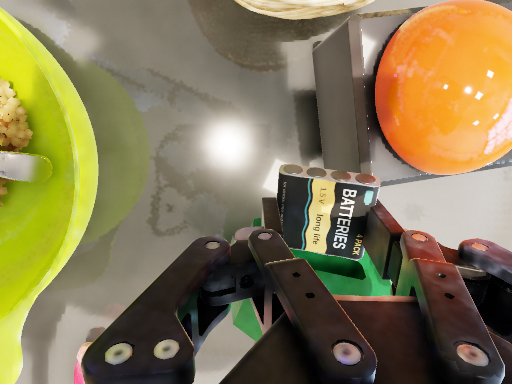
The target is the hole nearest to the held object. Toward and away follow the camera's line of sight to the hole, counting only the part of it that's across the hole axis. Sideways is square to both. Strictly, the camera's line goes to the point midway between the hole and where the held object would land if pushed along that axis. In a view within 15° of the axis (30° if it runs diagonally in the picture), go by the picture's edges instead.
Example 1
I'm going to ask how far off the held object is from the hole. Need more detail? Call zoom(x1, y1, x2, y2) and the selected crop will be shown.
zoom(200, 120, 400, 320)
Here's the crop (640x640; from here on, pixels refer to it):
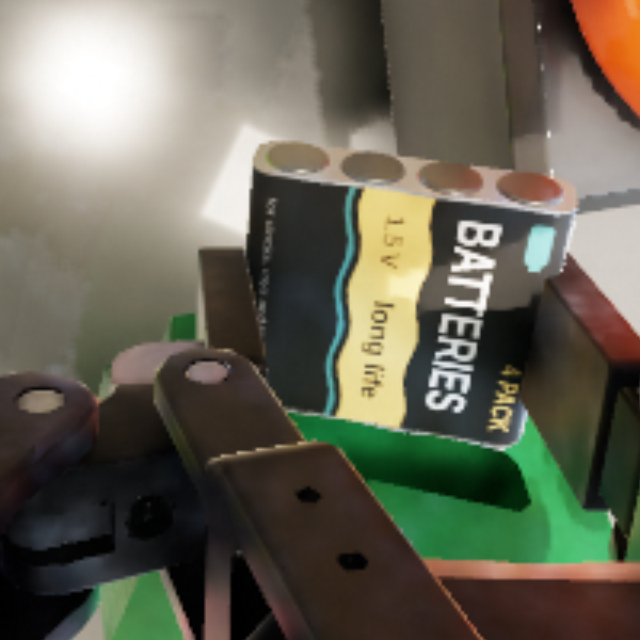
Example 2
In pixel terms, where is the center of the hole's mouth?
x=394, y=454
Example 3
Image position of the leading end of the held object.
x=375, y=407
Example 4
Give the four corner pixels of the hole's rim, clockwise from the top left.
x=257, y=395, x=516, y=453, x=535, y=515, x=260, y=456
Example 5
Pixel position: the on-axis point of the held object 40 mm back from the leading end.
x=408, y=189
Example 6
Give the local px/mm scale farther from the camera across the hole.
4.0
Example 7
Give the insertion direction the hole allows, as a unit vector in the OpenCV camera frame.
[-0.28, 0.77, 0.57]
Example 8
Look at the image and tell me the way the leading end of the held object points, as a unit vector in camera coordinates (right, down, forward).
[-0.03, 0.86, 0.51]
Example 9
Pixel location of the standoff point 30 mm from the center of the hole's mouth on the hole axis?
x=474, y=322
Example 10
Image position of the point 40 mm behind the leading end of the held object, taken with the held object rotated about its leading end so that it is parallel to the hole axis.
x=485, y=213
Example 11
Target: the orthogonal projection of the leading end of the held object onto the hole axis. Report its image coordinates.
x=412, y=424
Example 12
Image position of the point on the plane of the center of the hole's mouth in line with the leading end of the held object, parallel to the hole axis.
x=358, y=437
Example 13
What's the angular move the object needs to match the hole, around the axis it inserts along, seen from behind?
14 degrees counterclockwise
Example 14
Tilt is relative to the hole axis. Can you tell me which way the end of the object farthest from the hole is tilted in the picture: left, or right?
Left
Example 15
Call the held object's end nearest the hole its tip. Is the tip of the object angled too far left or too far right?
Too far right
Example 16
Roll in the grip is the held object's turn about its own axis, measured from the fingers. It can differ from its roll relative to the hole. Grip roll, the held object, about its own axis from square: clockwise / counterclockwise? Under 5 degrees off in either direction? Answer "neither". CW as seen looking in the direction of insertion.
Clockwise
